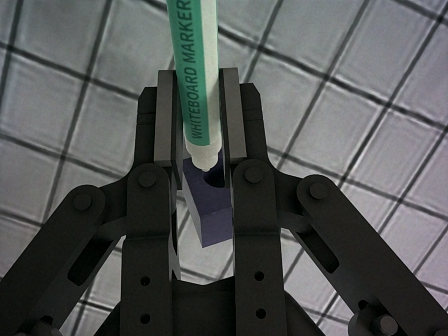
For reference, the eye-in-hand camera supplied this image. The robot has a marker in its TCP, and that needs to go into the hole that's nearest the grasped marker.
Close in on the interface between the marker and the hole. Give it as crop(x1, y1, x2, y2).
crop(160, 110, 270, 220)
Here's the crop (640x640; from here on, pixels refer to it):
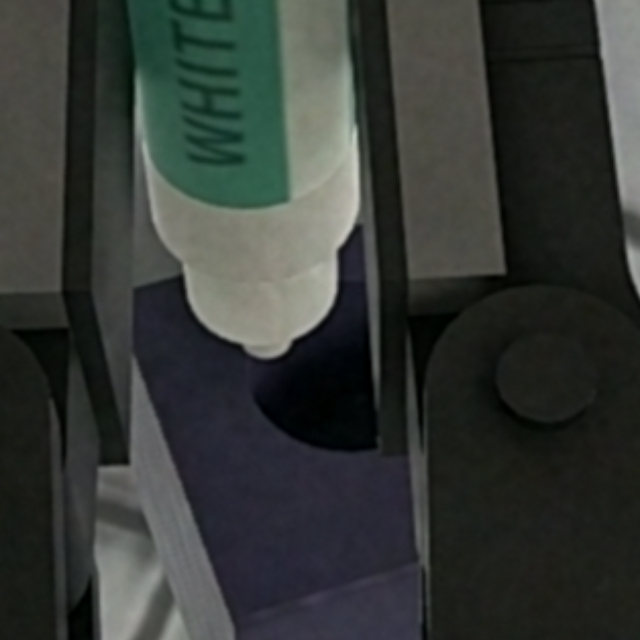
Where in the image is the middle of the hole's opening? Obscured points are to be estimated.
(348, 364)
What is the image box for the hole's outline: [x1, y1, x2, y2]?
[245, 281, 451, 452]
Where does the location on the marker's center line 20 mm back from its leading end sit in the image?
(254, 192)
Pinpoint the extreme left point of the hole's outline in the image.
(245, 366)
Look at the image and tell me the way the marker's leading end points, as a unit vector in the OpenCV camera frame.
[0.01, 0.57, 0.82]
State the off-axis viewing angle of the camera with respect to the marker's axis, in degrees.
34
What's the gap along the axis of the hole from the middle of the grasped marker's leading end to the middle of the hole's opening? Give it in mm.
2.0 mm
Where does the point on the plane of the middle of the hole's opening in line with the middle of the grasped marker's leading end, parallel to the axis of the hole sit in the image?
(268, 365)
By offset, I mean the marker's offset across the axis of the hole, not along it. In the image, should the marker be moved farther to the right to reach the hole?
Yes
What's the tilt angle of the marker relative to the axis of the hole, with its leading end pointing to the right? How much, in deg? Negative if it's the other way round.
1
